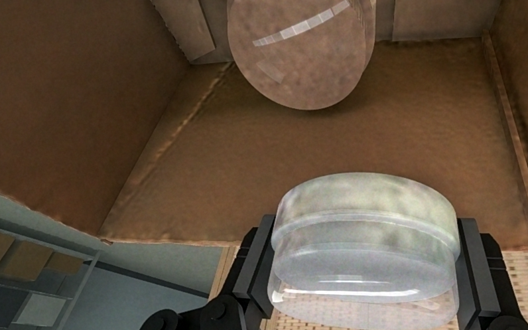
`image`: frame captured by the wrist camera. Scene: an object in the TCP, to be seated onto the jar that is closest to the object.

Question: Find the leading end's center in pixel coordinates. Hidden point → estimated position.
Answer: (363, 224)
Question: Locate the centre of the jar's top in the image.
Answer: (297, 55)
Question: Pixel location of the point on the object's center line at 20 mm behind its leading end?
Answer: (361, 271)
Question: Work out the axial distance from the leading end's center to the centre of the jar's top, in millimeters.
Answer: 69.0 mm
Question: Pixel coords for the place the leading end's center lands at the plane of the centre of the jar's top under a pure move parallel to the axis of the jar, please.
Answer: (367, 109)
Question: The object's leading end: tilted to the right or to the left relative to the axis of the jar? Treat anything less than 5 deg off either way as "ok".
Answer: ok
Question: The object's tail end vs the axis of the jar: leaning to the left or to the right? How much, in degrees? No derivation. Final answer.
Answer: Left, 1 deg
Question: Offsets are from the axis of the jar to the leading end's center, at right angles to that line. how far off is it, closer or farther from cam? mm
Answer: farther, 24.1 mm
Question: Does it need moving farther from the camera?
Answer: No.
